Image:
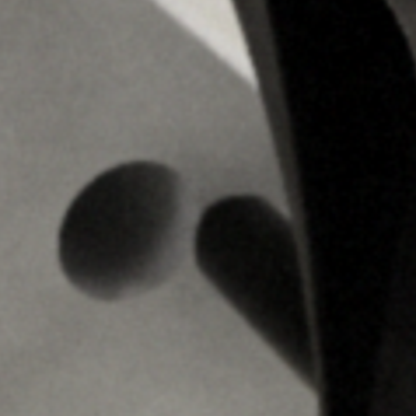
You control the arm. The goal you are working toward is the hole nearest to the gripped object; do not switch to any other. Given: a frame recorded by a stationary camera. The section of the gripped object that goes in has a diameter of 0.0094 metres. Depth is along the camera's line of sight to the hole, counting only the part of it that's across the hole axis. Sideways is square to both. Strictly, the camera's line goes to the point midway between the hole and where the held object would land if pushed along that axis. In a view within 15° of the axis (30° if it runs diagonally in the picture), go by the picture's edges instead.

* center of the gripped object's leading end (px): (220, 220)
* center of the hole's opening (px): (128, 231)
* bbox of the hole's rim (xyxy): [58, 161, 199, 301]
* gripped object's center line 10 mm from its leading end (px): (273, 274)
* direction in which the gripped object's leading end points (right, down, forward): [-0.41, -0.45, 0.80]
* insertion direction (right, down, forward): [-0.41, -0.44, 0.80]
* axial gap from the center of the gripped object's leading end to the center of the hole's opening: 1.9 mm
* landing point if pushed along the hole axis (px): (209, 210)
